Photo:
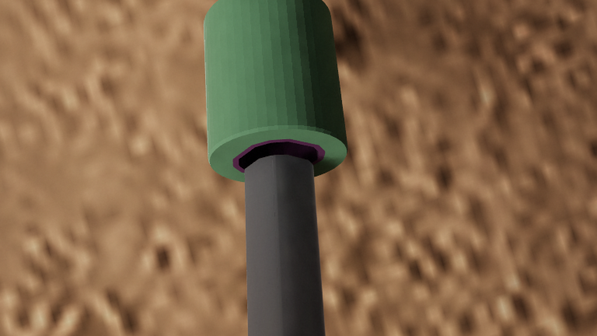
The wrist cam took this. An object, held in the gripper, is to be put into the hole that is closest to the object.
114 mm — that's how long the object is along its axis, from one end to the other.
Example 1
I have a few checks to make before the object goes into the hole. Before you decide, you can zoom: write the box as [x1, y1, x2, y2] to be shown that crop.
[130, 56, 410, 336]
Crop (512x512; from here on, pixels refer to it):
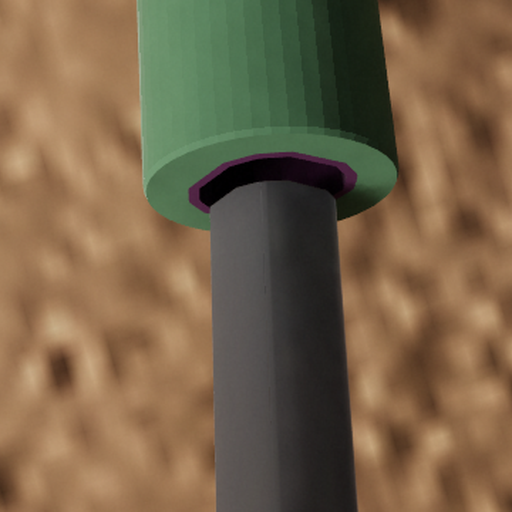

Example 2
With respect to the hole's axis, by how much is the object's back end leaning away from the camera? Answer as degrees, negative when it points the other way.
-2.7

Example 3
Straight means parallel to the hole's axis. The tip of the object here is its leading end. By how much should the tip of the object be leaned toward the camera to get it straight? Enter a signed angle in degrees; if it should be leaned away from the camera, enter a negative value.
2.7°

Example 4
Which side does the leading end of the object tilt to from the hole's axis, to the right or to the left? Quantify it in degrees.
Right, 1.7°

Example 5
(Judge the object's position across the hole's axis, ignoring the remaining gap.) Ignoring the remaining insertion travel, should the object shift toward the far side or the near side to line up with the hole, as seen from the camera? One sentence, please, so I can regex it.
It should shift toward the near side.

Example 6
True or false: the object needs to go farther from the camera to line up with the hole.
False

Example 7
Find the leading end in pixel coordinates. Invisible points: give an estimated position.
(272, 208)

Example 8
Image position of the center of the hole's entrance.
(272, 188)

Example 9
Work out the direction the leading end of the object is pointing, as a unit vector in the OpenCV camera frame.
[-0.06, -0.91, 0.42]

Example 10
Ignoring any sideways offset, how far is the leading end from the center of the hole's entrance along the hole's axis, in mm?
1 mm

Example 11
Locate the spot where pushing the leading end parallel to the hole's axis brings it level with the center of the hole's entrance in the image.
(271, 201)
